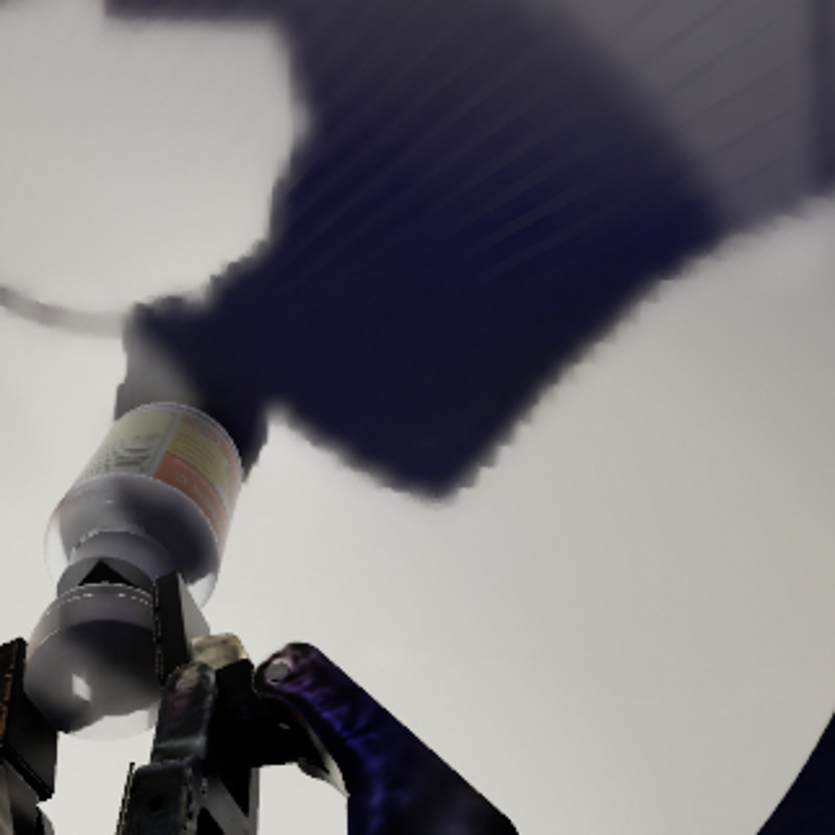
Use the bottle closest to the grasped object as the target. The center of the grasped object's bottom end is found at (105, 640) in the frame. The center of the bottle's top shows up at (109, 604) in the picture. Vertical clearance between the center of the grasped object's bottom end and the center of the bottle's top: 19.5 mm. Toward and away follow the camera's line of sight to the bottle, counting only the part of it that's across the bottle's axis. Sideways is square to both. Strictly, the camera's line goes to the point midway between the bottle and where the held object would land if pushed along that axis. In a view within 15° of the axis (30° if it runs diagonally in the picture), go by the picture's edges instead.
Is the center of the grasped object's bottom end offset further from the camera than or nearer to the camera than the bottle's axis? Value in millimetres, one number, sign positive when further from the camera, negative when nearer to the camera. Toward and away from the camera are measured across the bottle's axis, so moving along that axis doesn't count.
-3.9
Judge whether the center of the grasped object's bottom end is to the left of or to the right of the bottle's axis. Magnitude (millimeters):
Right, 2.9 mm
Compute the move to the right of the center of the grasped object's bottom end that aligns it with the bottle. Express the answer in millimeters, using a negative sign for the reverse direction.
-2.9
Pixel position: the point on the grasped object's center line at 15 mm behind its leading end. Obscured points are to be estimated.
(105, 679)
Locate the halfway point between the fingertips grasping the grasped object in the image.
(103, 632)
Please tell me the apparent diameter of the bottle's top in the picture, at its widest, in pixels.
111 px
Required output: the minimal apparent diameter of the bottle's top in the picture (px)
87 px
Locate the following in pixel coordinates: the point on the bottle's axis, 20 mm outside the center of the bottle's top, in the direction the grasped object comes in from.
(90, 647)
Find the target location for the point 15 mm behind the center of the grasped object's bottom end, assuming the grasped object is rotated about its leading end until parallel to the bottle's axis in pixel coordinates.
(89, 677)
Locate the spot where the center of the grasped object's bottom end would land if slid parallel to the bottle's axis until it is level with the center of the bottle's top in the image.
(123, 598)
